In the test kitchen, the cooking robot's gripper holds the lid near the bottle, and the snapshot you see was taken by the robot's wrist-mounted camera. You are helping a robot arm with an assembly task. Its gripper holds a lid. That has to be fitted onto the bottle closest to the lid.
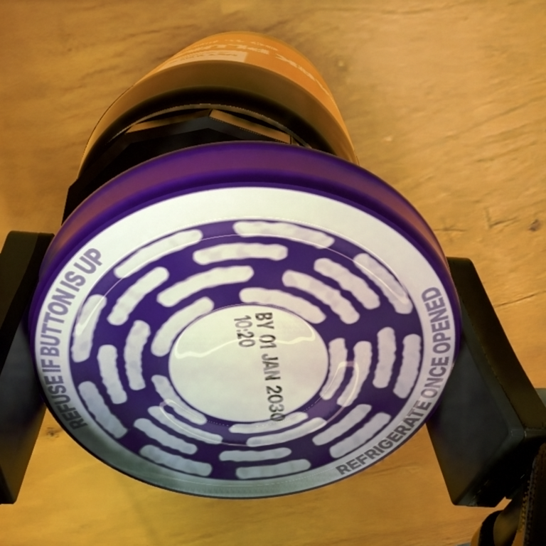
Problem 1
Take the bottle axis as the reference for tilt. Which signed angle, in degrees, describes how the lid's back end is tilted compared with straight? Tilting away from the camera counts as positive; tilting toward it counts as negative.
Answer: +8°
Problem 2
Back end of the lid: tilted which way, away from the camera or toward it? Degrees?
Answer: Away from the camera, 8°
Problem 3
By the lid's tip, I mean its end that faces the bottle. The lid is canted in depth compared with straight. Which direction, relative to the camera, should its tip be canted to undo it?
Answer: Away from the camera
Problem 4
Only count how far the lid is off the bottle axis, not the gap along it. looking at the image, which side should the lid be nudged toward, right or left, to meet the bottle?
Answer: left
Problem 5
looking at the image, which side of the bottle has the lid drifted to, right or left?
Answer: right
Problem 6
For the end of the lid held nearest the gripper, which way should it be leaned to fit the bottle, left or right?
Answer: left
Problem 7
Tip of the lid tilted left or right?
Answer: Left
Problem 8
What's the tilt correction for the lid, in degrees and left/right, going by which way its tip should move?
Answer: 6° right
